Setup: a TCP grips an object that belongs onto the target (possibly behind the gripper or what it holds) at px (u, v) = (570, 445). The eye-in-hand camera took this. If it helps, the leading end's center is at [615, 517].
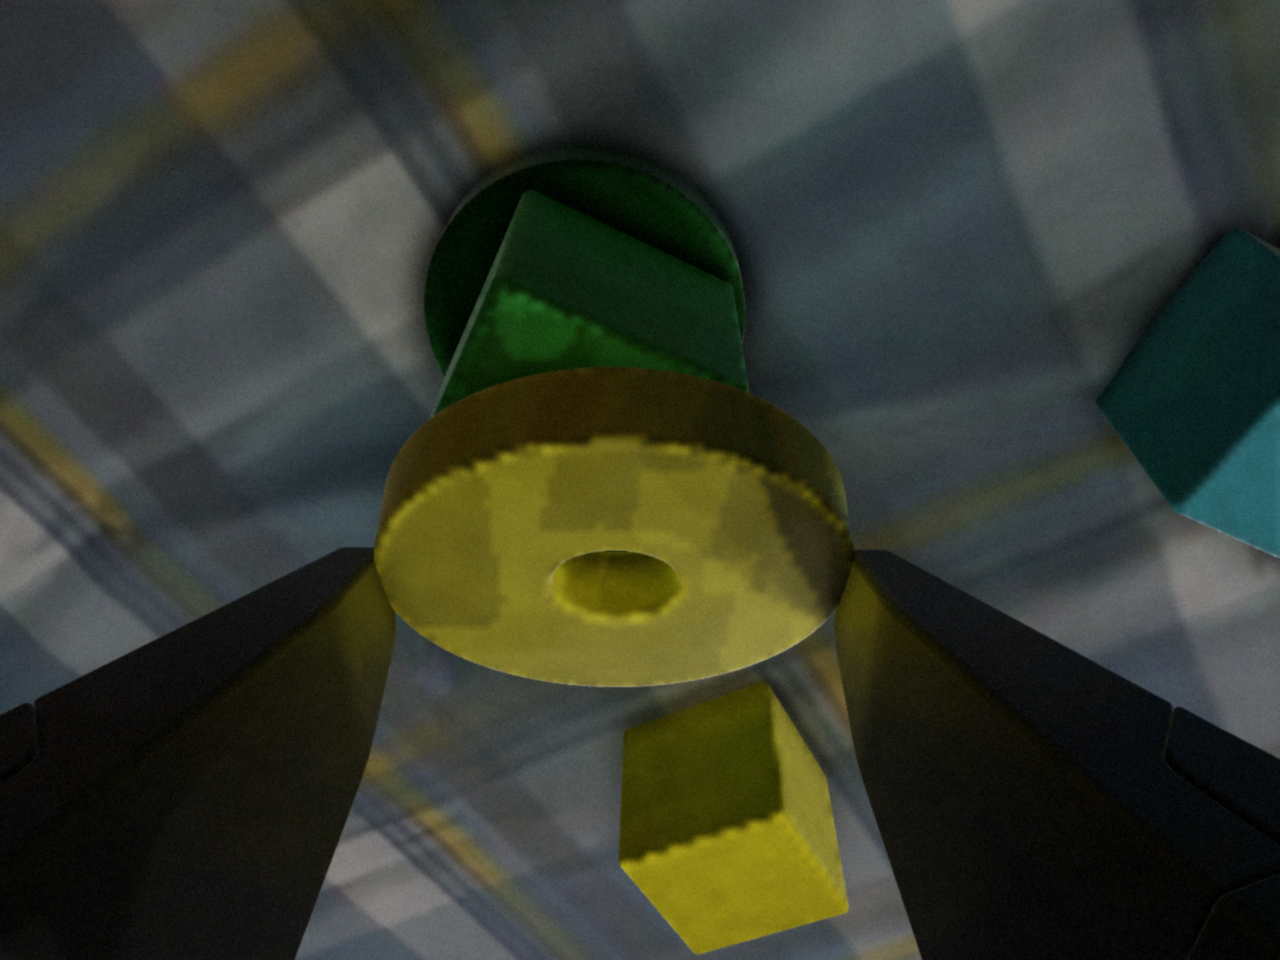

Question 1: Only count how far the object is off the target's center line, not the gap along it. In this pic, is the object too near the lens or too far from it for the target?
Too near

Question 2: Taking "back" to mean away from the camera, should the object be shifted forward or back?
back

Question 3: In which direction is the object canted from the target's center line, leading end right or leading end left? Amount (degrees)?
3 degrees left

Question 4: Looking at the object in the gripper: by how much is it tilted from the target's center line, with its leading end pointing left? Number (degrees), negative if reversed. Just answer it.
3

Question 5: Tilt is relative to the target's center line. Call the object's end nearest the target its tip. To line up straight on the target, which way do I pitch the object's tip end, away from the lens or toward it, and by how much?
Away from the lens, 20°

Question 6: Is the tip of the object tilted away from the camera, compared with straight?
No
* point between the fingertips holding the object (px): [628, 578]
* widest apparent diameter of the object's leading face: 458 px
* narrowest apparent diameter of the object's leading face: 261 px
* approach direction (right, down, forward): [0.02, -0.55, 0.83]
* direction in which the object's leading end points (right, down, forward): [-0.01, -0.81, 0.59]
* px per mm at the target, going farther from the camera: 7.6
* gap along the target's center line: 16.3 mm
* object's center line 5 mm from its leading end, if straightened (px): [613, 548]
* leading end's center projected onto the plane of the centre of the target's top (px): [620, 431]
